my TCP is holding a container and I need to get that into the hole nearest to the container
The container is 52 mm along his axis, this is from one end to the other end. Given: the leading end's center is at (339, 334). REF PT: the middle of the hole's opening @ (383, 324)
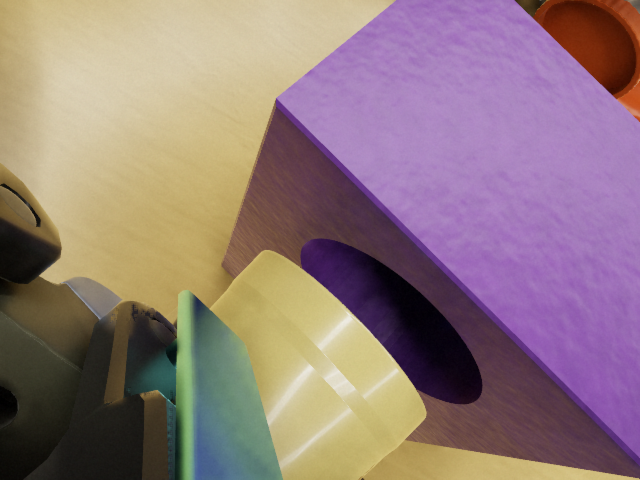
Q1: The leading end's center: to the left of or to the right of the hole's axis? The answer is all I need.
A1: Left
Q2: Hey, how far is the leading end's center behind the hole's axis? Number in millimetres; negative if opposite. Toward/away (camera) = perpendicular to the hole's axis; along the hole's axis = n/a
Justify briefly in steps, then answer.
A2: Leading end at (339, 334), hole at (383, 324)
Gap along the axis ≈ 9.9 mm
Pushed straight in, it lands at (371, 299)
Its miss has a component of 10.2 px toward the viewer
Scale that way ≈ 1.63 px/mm
Offset = 10.2 / 1.63 = 6.3 mm
So: -6.3
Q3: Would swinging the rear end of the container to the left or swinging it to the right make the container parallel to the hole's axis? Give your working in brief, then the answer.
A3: Leading end at (339, 334)
10 mm back along its center line: (303, 370)
If it were straight, that would be at (306, 371)
The difference has a component of 2.6 px to the left
At about 5.21 px/mm, that's 2.6 / 5.21 = 0.5 mm
Its rear end leans asin(0.5 / 10) = 3° that way, so its leading end points to the right
So: Right
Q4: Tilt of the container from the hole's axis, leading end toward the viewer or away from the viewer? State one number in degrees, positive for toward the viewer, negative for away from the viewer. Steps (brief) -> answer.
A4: Leading end at (339, 334)
10 mm back along its center line: (303, 370)
If it were straight, that would be at (306, 371)
The difference has a component of 1.1 px away from the viewer
At about 1.0 px/mm, that's 1.1 / 1.0 = 1.1 mm
Its rear end leans asin(1.1 / 10) = 6° that way, so its leading end points toward the viewer
So: 6
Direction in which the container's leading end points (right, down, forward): [0.71, -0.66, 0.25]
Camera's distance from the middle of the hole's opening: 12.1 cm
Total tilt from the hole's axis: 7°
